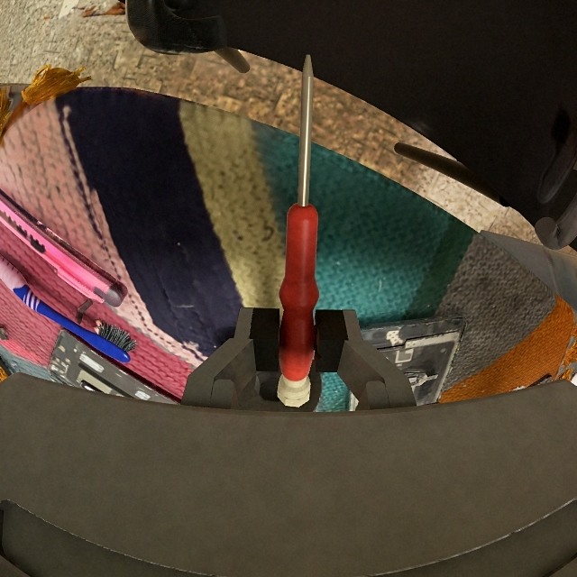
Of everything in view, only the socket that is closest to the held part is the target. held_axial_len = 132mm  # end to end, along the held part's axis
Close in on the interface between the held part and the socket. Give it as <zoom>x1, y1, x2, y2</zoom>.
<zoom>190, 280, 360, 450</zoom>
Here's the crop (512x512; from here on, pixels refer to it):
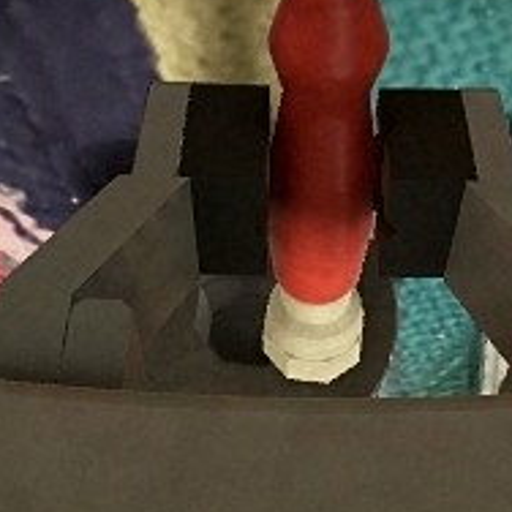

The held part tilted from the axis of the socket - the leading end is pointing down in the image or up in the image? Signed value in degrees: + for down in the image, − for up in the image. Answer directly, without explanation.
20

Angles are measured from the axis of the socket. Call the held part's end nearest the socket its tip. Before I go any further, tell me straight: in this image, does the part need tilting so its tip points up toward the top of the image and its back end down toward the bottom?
Yes

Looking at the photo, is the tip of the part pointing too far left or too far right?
It's pointing too far left.

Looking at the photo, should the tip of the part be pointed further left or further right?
It should be pointed further right.

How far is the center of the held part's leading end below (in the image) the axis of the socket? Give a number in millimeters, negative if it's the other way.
6
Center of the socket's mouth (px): [250, 312]
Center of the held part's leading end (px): [312, 343]
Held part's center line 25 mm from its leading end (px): [318, 243]
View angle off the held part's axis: 33°
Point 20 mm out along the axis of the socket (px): [241, 278]
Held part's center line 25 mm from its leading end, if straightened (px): [313, 302]
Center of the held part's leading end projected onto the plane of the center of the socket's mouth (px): [312, 349]
